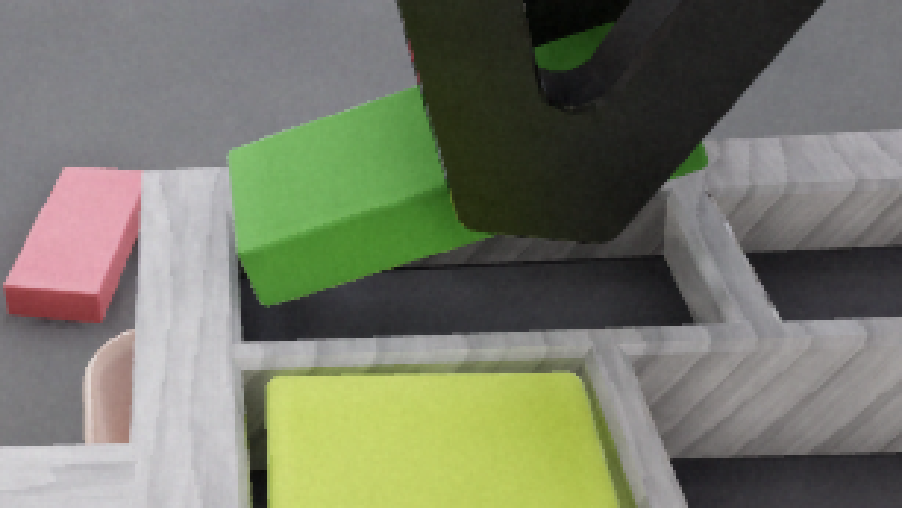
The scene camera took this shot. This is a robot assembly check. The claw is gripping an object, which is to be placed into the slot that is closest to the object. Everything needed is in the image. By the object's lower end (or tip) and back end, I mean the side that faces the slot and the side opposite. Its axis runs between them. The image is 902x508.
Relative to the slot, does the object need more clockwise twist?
Yes.

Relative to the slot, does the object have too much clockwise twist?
No.

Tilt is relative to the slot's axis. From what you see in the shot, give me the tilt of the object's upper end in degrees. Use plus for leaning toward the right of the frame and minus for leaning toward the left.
-17°
